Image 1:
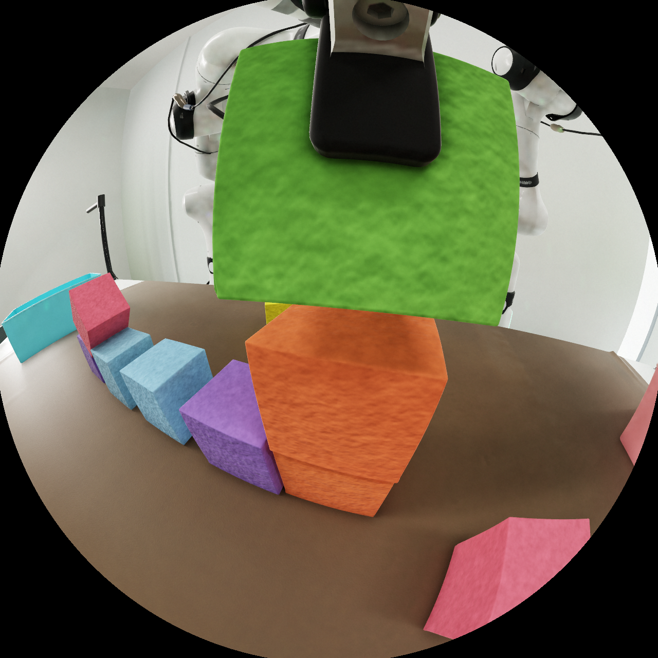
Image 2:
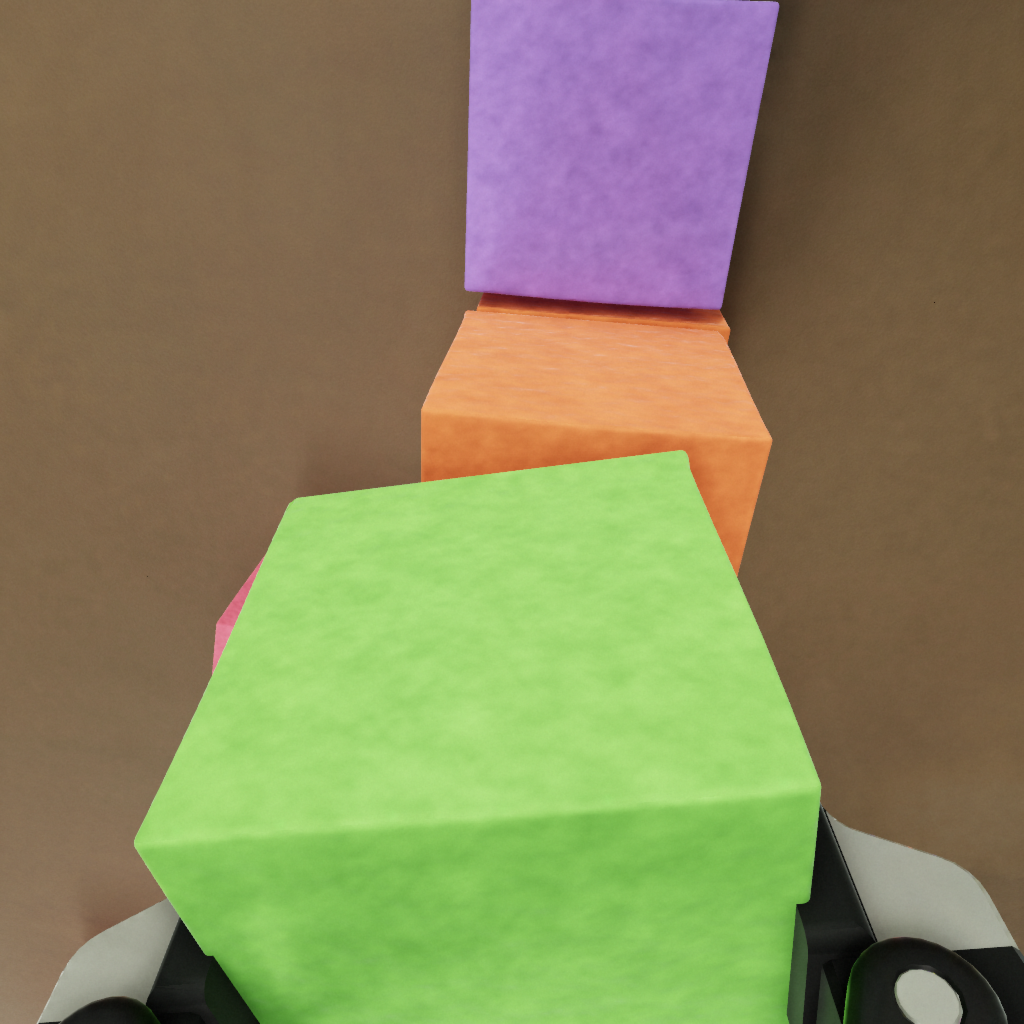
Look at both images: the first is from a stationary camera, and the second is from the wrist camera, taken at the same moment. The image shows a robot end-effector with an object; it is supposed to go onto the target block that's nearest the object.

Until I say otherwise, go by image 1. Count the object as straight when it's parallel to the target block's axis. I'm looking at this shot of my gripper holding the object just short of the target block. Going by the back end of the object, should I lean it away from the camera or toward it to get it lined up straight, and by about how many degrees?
Toward the camera, 4°
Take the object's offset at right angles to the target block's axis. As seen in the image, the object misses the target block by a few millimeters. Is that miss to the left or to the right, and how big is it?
To the left, 1 mm
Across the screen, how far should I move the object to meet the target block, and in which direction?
1 mm to the right
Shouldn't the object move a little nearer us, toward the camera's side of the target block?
No
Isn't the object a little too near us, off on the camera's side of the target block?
Yes
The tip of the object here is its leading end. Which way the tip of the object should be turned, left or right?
It should be turned to the right.
